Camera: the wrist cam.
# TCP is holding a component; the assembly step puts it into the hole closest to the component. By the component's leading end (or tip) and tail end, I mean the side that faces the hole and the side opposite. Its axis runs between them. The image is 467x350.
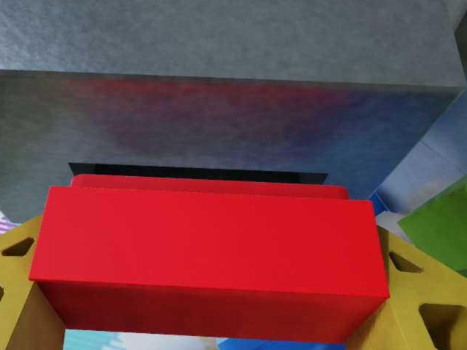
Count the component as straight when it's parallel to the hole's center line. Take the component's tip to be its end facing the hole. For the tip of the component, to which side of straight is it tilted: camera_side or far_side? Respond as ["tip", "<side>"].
["tip", "far_side"]
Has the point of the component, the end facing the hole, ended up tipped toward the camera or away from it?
Away from it
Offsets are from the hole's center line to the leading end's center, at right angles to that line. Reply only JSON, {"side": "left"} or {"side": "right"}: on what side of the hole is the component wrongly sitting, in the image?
{"side": "right"}
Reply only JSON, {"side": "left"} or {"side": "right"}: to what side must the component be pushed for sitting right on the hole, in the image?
{"side": "left"}
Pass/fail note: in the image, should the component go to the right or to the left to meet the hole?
To the left
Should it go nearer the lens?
No
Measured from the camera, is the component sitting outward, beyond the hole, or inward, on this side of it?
Inward
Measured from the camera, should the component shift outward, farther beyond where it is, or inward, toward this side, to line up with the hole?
Outward
